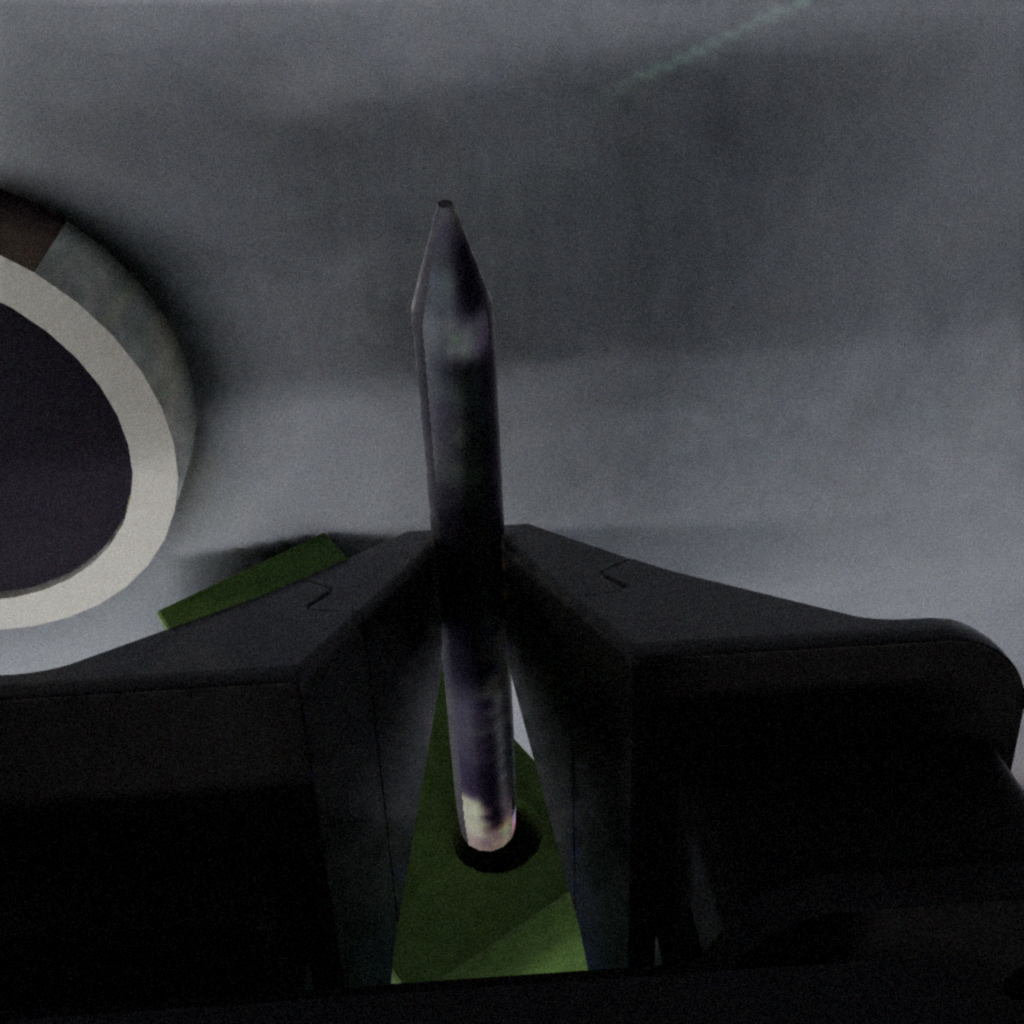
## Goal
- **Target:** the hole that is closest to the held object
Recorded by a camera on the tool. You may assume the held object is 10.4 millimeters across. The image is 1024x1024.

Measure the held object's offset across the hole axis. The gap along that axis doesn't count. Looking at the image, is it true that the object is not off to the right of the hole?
Yes

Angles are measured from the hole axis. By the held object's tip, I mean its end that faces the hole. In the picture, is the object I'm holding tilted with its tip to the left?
Yes

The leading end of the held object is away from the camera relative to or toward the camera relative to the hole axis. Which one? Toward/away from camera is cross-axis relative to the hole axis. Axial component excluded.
Away

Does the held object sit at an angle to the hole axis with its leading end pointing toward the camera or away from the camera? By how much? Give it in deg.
Away, 7 degrees

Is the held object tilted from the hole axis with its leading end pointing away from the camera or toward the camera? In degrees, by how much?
Away, 7 degrees
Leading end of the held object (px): (487, 829)
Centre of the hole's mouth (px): (497, 833)
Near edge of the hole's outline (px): (504, 872)
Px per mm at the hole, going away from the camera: 4.8
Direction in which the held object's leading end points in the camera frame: [0.02, 0.71, 0.71]

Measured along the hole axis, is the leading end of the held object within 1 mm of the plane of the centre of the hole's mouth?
Yes
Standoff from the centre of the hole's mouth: 0.6 mm
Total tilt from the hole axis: 8 degrees
